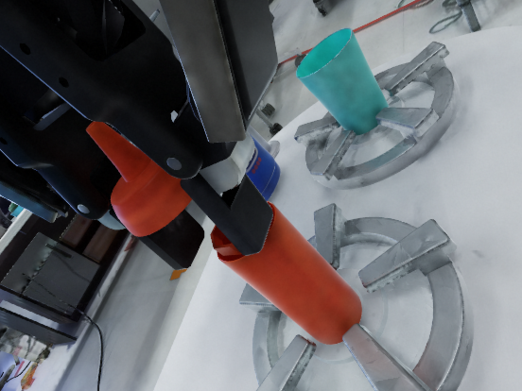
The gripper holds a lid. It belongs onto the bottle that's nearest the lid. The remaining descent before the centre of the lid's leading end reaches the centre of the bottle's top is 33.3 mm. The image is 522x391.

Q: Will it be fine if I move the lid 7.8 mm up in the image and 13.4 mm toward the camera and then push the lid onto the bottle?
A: Not yet. That move goes the wrong way. Tilt the lid's rear end 3° down in the image and 5° away from the camera, pivoting on its leading end. Shift the lid 7.8 mm up in the image and 13.4 mm away from the camera. Then guide it straight on.
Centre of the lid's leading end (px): [168, 195]
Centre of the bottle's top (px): [233, 220]
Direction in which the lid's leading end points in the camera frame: [0.58, 0.58, 0.57]
